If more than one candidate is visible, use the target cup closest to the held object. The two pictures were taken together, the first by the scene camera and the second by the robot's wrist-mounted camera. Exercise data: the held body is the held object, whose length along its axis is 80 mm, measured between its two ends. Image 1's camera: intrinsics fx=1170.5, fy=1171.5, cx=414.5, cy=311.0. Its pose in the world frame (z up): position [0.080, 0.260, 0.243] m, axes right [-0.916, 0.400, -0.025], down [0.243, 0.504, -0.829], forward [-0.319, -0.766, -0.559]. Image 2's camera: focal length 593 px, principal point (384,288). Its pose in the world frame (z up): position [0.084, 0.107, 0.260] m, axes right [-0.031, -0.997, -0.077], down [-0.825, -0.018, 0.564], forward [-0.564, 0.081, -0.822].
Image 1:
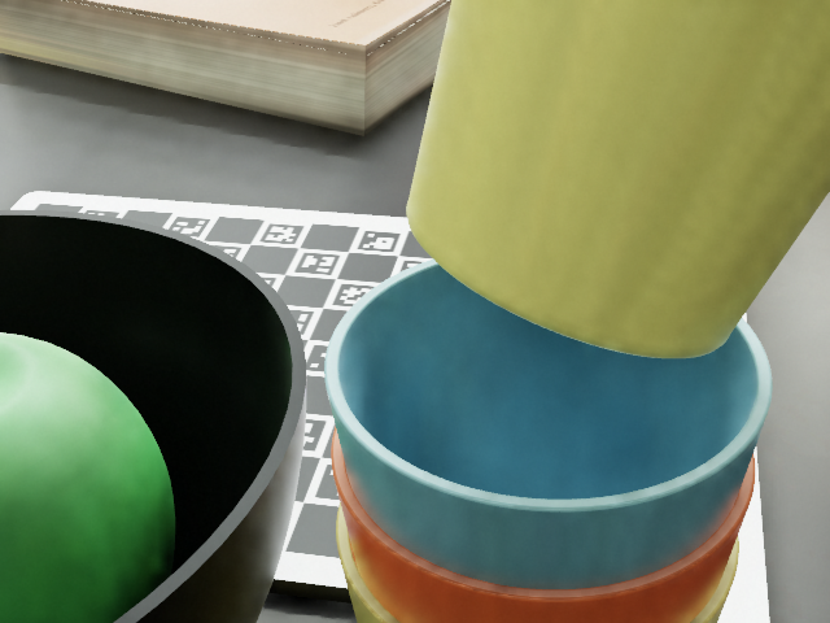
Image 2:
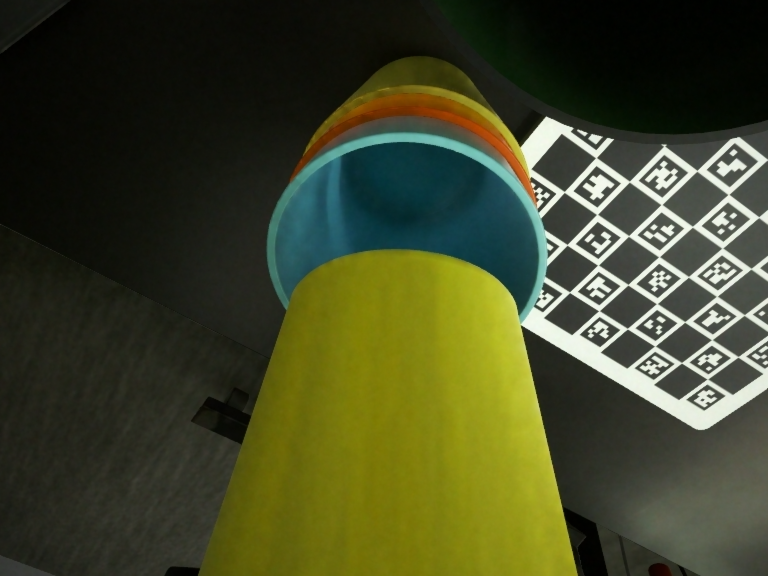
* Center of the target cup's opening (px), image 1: (544,355)
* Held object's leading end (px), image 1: (563,273)
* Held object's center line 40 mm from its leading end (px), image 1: (660,50)
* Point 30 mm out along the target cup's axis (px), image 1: (551,205)
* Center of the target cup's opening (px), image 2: (404,268)
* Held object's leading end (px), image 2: (402,312)
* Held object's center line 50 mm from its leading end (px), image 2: (392,512)
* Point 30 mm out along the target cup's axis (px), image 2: (398,336)
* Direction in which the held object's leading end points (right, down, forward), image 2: [0.06, -0.84, 0.55]
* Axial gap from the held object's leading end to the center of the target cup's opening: 16 mm
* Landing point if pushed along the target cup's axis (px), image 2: (405,277)
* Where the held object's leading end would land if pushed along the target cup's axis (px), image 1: (559,350)

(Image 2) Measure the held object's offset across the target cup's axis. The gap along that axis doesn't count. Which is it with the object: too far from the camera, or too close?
Too far from the camera, 3 mm.

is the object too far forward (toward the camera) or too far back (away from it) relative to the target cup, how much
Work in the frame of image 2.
too far back, 3 mm

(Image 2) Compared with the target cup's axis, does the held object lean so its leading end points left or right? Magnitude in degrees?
Left, 1.7 degrees

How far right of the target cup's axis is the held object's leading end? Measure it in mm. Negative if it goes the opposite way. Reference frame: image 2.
1

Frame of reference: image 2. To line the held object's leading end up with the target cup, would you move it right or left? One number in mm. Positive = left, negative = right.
1

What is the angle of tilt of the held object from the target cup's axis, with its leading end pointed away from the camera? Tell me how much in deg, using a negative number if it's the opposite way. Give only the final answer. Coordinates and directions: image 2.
-22.3

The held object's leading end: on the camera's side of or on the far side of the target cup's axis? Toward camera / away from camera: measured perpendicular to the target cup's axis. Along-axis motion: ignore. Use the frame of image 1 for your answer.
Far side

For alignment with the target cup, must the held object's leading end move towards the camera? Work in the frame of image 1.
Yes
